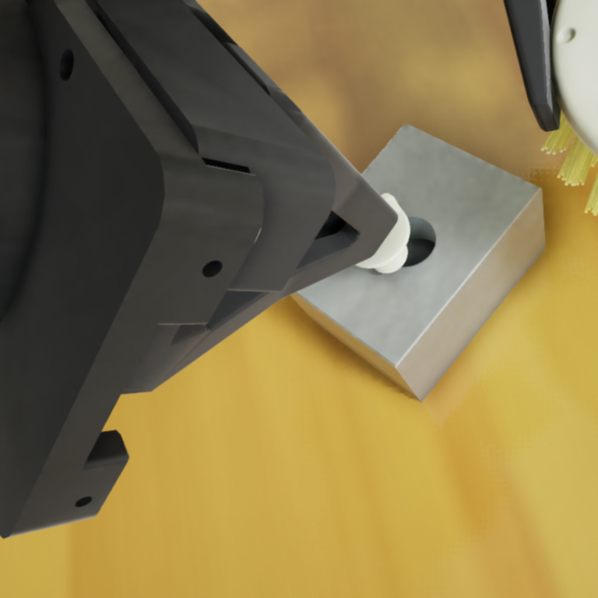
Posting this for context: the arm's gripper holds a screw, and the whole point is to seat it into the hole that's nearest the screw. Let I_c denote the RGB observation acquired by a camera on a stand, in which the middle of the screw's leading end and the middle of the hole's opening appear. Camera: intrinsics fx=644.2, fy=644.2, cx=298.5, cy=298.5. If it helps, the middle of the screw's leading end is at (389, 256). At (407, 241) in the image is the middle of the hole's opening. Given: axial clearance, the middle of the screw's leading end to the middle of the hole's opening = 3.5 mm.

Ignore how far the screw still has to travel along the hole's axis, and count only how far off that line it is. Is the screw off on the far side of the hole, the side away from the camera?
No
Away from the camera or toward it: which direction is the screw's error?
Toward the camera.
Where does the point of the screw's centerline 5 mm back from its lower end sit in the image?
(384, 249)
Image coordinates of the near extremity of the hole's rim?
(418, 263)
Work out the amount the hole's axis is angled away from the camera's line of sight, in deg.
31
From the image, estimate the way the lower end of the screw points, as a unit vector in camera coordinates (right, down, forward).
[0.41, 0.35, 0.84]
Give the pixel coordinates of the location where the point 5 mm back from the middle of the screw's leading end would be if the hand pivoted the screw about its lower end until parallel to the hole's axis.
(385, 248)
